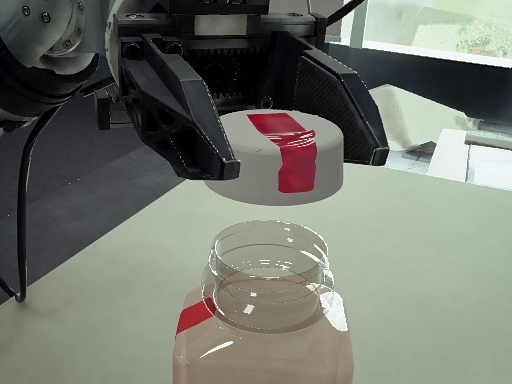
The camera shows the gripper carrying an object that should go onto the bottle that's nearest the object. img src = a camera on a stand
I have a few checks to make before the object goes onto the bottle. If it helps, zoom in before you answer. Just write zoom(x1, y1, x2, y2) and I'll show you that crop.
zoom(140, 60, 400, 320)
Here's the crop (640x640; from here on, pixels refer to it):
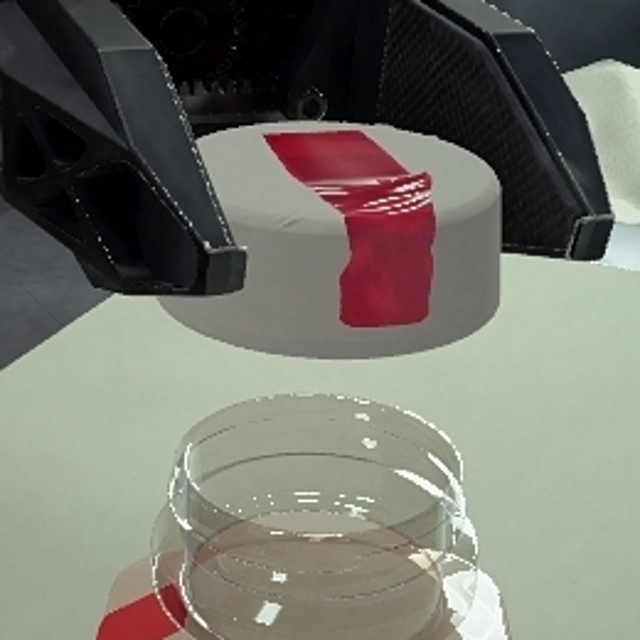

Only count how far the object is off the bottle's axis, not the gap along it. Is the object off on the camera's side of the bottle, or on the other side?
the other side

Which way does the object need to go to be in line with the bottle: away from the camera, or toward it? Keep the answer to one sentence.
It needs to go toward the camera.

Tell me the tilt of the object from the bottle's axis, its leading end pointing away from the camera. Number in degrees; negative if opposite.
0

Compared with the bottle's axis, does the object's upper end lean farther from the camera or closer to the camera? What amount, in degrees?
0°

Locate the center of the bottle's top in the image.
(318, 457)

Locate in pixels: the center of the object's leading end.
(325, 286)

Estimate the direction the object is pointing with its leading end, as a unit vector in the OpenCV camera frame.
[-0.03, 0.91, 0.41]

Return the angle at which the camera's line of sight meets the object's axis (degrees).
68°

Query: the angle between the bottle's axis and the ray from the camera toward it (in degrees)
60°

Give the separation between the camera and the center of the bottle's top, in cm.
16.8 cm

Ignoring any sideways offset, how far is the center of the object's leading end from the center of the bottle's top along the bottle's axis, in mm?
22 mm

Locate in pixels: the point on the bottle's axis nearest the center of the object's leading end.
(327, 292)

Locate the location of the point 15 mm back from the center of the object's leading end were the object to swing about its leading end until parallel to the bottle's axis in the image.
(332, 163)

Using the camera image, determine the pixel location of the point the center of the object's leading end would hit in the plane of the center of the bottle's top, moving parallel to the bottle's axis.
(317, 450)
